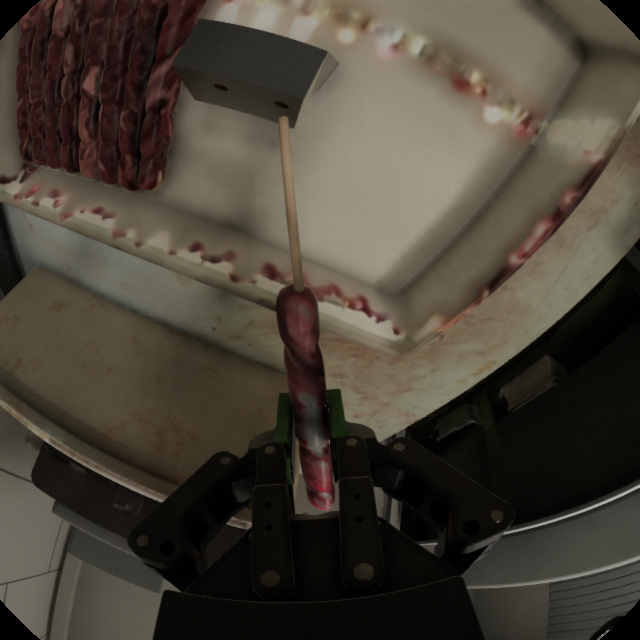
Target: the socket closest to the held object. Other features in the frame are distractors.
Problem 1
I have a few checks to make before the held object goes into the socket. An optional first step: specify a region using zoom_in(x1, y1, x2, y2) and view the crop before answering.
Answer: zoom_in(220, 80, 320, 180)
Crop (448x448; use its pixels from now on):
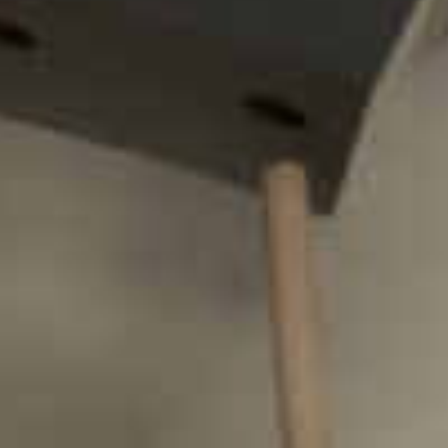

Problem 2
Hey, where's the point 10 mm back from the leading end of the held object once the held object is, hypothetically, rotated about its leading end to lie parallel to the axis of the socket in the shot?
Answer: [238, 262]

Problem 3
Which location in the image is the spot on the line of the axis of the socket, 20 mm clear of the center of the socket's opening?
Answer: [185, 313]

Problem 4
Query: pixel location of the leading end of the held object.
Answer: [281, 167]

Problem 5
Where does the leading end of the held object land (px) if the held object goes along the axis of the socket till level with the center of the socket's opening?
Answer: [292, 145]

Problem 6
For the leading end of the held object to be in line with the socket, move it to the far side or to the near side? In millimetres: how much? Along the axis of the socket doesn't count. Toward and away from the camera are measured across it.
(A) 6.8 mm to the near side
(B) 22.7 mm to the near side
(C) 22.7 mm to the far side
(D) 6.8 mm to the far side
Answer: A

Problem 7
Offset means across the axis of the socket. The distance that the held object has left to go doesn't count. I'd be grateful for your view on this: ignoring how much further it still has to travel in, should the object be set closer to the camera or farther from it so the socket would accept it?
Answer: closer

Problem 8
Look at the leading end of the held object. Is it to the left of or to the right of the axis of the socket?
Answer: right

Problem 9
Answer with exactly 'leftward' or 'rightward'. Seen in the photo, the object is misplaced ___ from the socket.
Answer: rightward

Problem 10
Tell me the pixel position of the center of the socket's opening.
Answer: [276, 111]

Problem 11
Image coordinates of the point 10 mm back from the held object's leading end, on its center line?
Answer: [289, 267]

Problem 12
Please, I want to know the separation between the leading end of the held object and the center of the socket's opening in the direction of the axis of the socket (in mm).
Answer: 2.5

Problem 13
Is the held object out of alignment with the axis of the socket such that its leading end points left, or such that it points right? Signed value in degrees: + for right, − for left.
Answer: -26

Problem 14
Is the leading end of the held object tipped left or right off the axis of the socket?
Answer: left
